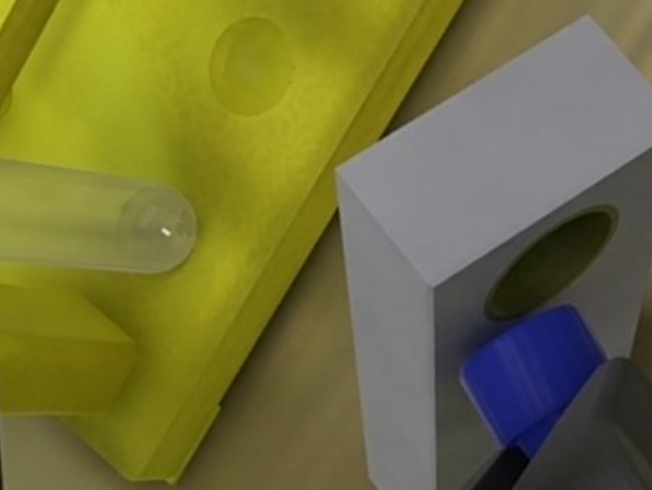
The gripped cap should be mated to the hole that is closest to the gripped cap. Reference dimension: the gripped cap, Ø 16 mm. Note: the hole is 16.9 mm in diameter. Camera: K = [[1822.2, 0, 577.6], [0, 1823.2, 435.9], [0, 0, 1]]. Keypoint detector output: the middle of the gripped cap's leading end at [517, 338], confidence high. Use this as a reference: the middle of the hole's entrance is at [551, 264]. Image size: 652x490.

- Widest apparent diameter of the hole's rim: 152 px
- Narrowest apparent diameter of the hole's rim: 51 px
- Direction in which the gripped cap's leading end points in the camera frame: [-0.50, -0.86, 0.11]
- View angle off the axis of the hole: 71°
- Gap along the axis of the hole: 2.8 mm
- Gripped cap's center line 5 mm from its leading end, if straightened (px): [544, 371]
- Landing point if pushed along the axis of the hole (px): [502, 320]
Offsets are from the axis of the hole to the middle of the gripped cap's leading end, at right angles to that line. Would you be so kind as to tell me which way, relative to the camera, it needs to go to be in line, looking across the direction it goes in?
Toward the camera
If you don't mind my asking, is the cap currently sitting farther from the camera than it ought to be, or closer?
farther
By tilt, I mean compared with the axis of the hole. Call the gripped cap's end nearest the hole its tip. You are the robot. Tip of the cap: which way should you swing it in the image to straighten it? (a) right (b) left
b
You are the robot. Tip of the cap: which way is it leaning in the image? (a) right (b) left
a
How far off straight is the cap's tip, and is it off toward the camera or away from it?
8°, toward the camera
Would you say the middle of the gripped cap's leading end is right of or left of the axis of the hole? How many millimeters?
Left, 8.3 mm
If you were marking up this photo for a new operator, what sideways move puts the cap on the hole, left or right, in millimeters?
Right, 8.3 mm
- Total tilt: 12°
